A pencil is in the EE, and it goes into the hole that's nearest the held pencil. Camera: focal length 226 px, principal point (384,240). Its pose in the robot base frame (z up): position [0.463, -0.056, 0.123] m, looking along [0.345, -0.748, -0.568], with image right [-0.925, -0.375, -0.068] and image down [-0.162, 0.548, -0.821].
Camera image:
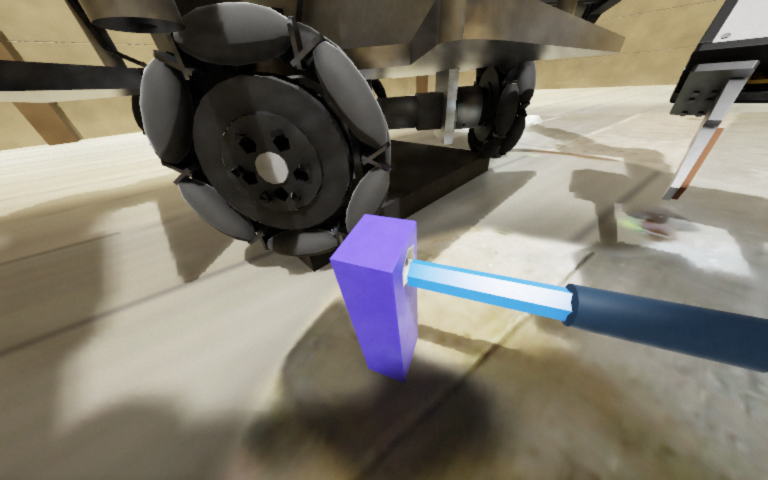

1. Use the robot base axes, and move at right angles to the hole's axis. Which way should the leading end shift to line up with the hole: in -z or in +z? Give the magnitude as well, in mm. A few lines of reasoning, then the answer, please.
Move down in the image ≈ -2.2 mm, along [0.00, 0.69, -0.73]
Move away from the camera ≈ 1.4 mm, along [0.00, -0.73, -0.69]
z: -2.2 × -0.73 + 1.4 × -0.69 = 0.6 mm
=> 0.6 mm +z

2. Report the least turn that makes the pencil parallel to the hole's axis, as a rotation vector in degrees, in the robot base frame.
[0, 0, 0]

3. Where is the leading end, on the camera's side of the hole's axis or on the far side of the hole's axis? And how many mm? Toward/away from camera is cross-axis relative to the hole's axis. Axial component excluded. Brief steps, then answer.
Leading end at (410,272), hole at (408,265)
Gap along the axis ≈ 1.4 mm
Pushed straight in, it lands at (406,271)
Its miss has a component of 0.9 px towards the camera
Scale that way ≈ 0.64 px/mm
Offset = 0.9 / 0.64 = 1.4 mm
=> 1.4 mm to the camera's side

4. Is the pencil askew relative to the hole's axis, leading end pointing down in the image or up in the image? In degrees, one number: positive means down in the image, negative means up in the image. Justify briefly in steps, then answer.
Leading end at (410,272)
50 mm back along its center line: (590,309)
If it were straight, that would be at (590,311)
The difference has a component of 2.1 px up in the image
At about 3.76 px/mm, that's 2.1 / 3.76 = 0.6 mm
Its tail end leans asin(0.6 / 50) = 1° that way, so its leading end points down in the image
=> 1

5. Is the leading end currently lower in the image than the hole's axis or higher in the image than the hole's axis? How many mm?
2.2 mm lower

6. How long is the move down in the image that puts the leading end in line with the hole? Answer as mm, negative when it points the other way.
-2.2

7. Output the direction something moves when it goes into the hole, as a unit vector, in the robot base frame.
[1.00, 0.00, 0.00]

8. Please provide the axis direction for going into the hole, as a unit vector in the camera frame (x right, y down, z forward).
[-0.92, -0.16, 0.34]

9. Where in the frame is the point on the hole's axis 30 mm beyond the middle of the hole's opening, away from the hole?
(502,284)
